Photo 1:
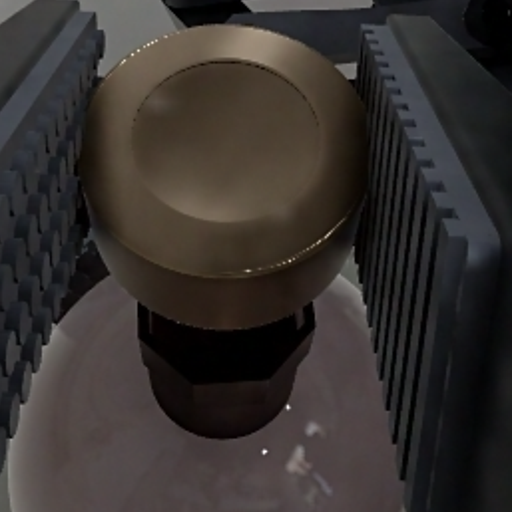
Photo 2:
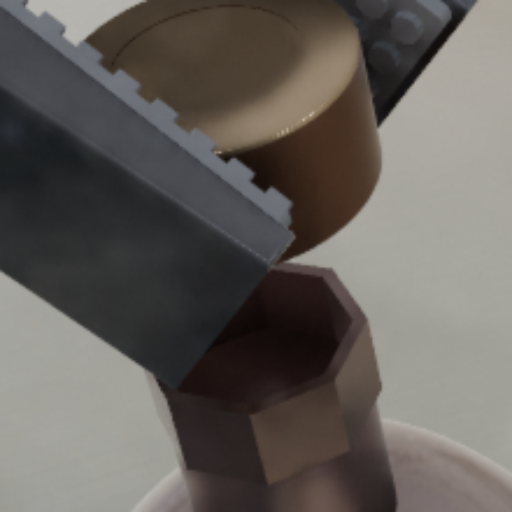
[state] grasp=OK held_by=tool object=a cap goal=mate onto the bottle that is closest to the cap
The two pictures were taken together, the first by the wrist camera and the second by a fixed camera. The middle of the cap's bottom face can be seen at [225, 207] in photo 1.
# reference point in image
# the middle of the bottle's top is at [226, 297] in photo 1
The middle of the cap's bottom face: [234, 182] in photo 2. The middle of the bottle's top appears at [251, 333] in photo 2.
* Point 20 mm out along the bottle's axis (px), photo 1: [229, 226]
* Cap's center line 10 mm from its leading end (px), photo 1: [225, 161]
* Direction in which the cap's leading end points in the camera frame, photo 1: [-0.03, 0.49, 0.87]
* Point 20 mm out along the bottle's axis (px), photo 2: [212, 182]
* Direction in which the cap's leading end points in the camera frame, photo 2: [0.21, 0.80, 0.56]
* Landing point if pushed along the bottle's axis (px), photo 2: [272, 335]
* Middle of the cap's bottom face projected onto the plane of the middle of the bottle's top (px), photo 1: [222, 281]

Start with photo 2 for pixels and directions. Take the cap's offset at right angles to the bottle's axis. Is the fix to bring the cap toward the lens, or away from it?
Away from the lens, 1.1 mm.

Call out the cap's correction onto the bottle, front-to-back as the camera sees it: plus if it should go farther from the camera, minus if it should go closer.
+1.1 mm

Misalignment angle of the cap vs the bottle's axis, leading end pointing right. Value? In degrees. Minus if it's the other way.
0

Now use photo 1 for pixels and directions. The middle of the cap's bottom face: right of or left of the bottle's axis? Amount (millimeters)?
Left, 0.5 mm
